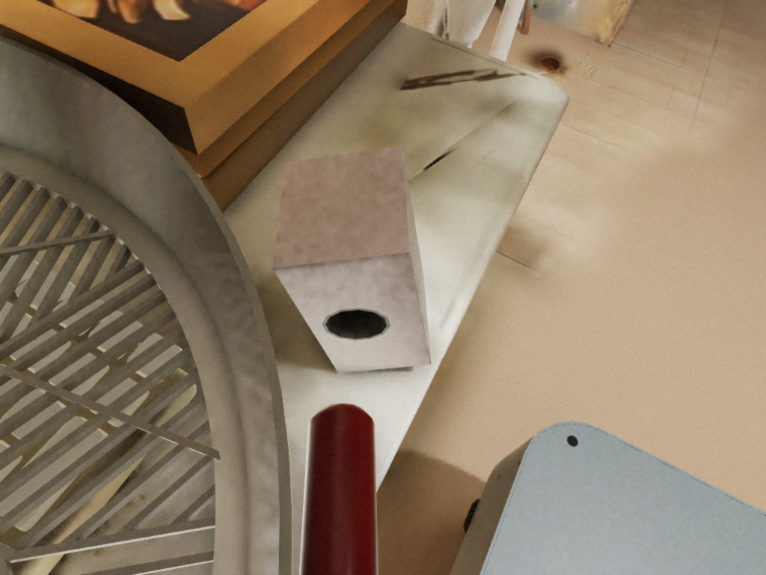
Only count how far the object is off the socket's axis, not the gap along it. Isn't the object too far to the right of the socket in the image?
No
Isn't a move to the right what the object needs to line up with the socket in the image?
Yes
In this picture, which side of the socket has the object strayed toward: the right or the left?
It has strayed toward the left.
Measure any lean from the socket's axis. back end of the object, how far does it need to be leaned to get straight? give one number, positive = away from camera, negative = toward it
+3°
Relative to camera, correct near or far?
Near
